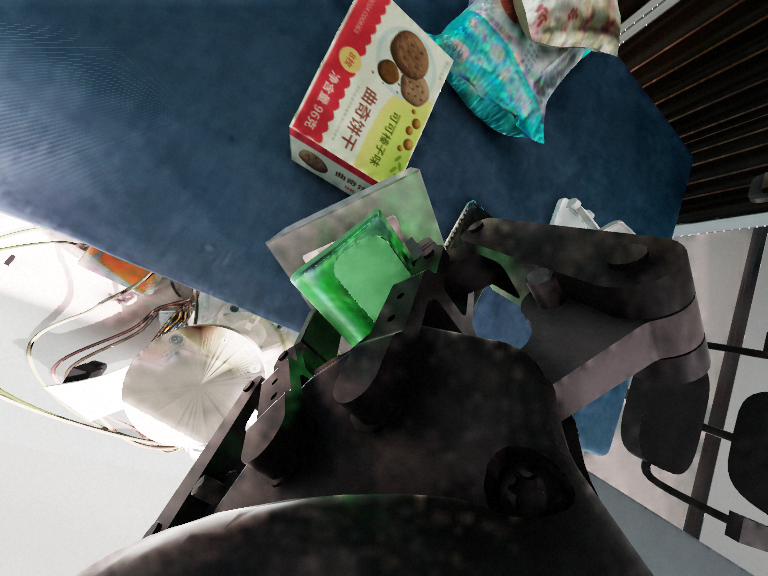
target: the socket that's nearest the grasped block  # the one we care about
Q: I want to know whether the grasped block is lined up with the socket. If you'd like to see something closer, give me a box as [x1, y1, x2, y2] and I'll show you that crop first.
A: [250, 140, 480, 370]
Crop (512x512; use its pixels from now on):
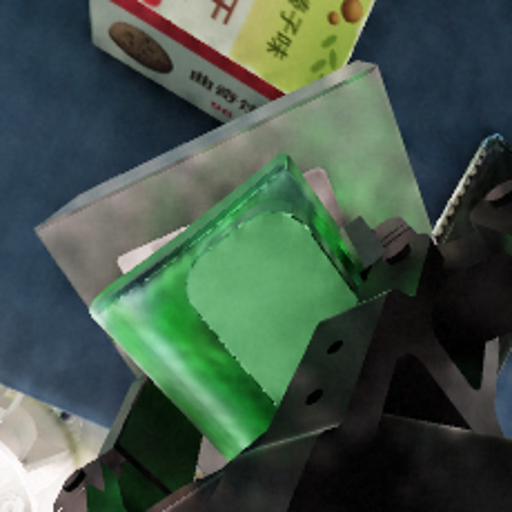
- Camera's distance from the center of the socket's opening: 16.7 cm
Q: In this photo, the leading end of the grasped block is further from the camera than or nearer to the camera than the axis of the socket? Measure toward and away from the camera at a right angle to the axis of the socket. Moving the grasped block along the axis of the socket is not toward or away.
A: Nearer
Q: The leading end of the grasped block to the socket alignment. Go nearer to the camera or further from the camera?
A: Further
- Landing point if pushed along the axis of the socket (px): (269, 300)
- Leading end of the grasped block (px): (268, 319)
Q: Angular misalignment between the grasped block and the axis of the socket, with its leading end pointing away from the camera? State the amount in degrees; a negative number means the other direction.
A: +7
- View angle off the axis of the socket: 26°
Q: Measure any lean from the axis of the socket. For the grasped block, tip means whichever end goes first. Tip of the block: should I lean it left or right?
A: Left.
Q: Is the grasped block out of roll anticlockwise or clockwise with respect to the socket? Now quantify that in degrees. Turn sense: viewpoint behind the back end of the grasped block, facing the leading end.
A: 12° anticlockwise
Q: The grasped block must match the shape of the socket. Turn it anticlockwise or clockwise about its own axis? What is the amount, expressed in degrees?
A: 12° clockwise
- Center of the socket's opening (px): (269, 317)
